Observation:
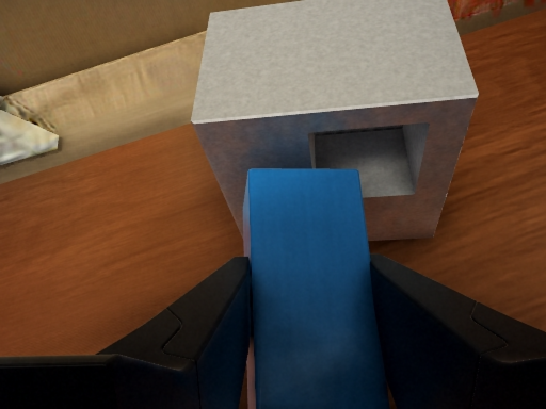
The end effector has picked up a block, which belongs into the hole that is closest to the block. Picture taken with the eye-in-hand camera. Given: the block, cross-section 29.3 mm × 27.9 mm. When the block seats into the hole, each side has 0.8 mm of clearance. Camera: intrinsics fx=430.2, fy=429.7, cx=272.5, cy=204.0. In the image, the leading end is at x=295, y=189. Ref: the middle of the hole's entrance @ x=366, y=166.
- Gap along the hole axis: 5.0 mm
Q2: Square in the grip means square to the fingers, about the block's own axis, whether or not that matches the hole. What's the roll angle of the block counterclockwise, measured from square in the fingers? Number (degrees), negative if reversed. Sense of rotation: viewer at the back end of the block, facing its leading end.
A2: -7
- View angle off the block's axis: 68°
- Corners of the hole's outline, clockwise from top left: x=307, y=133, x=429, y=122, x=414, y=194, x=316, y=200
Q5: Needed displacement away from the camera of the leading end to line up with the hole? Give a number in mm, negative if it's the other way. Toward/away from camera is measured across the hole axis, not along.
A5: -2.0
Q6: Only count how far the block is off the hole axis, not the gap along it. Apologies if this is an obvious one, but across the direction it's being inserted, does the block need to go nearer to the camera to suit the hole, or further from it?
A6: nearer
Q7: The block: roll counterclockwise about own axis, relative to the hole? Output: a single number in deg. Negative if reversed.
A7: -15
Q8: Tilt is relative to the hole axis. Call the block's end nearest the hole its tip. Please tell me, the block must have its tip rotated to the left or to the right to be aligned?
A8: To the right.
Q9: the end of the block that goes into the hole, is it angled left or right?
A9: left
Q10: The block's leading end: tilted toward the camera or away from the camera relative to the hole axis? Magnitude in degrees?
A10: Toward, 13°
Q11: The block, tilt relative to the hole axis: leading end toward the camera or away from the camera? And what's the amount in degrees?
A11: Toward, 13°
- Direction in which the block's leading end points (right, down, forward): [-0.05, -0.94, 0.35]
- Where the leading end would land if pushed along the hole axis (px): x=295, y=175
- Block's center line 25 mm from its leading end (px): x=301, y=279
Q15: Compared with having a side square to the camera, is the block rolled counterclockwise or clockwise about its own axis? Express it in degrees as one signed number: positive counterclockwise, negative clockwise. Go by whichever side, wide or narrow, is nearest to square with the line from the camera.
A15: -11
